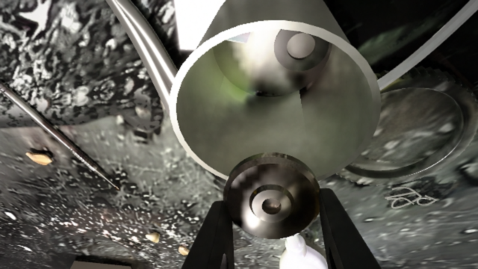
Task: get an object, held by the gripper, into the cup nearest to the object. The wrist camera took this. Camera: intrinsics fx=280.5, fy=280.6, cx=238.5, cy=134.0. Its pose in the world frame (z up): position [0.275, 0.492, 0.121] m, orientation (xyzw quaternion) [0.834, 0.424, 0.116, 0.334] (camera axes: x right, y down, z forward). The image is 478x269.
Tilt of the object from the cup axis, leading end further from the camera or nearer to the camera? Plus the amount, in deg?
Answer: 19° further
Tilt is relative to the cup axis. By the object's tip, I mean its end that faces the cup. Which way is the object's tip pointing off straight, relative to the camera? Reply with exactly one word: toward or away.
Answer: away
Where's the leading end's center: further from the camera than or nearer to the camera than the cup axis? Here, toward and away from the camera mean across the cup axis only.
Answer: Further
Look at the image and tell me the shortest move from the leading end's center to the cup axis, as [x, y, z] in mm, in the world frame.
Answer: [-19.6, 12.8, 0.0]
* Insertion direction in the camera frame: [0.09, -0.66, 0.75]
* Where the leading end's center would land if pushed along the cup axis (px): (271, 177)
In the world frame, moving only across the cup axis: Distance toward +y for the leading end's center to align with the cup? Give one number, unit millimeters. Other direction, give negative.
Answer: 12.8
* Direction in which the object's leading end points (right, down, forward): [0.10, -0.37, 0.92]
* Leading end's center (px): (271, 193)
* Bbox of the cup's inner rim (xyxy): [177, 28, 372, 185]
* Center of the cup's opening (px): (270, 124)
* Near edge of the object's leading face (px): (271, 150)
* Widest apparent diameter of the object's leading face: 95 px
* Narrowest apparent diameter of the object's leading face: 80 px
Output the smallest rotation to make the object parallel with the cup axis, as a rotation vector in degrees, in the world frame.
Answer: [11, 16, 0]
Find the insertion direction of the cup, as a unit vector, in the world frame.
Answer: [0.00, 0.00, -1.00]
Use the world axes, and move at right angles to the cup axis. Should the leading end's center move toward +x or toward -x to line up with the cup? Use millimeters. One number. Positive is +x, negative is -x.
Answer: -19.6
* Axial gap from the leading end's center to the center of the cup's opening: 7.0 mm
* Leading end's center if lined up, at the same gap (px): (270, 140)
